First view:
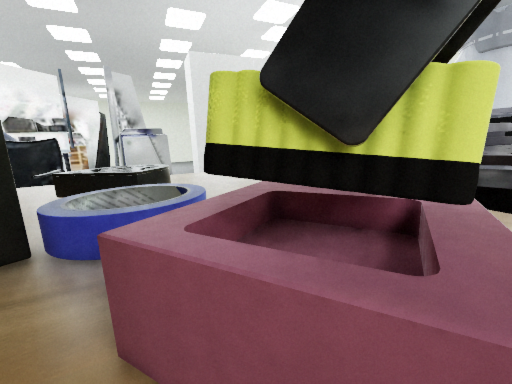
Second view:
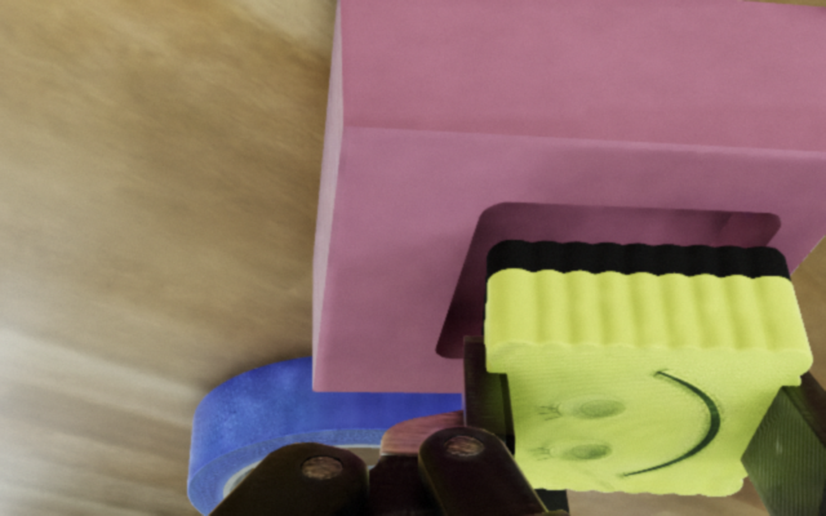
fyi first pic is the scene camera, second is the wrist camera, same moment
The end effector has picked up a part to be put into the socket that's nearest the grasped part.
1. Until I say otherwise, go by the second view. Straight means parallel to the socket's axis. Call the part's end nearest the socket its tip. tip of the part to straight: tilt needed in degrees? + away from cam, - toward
-7°
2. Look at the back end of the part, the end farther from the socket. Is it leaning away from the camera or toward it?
Toward it
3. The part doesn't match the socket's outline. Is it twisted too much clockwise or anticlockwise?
anticlockwise
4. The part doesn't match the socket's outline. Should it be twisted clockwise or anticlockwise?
clockwise
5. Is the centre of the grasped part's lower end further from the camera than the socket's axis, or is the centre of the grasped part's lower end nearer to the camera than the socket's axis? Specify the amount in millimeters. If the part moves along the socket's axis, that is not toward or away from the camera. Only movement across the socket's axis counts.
nearer, 2.6 mm
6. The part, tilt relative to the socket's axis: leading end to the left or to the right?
right
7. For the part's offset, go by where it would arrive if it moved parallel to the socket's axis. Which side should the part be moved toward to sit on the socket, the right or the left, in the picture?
left
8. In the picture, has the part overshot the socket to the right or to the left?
It has overshot to the right.
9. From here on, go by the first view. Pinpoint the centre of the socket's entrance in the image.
(314,212)
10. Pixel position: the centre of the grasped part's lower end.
(325,180)
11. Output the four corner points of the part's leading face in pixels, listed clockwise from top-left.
(195,172), (267,170), (409,185), (484,208)
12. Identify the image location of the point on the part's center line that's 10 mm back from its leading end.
(330,144)
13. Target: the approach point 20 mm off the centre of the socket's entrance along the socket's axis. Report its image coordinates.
(314,144)
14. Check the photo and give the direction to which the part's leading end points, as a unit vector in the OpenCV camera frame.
[-0.09, 0.99, 0.13]
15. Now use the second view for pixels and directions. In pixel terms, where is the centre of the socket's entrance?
(593,293)
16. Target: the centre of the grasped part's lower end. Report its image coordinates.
(615,329)
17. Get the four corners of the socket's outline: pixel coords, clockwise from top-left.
(484,200), (791,213), (674,362), (432,358)
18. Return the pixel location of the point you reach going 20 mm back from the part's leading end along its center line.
(626,421)
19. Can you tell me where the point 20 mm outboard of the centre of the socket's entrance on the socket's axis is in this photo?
(611,384)
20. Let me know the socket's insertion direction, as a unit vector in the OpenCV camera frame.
[-0.06, -0.82, 0.56]
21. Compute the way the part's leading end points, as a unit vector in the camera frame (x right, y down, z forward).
[0.05, -0.76, 0.64]
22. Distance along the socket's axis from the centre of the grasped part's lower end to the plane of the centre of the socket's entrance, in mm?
10.1 mm
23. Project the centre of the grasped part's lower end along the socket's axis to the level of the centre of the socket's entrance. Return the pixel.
(606,284)
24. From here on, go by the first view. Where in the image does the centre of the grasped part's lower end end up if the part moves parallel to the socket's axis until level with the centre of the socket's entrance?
(324,215)
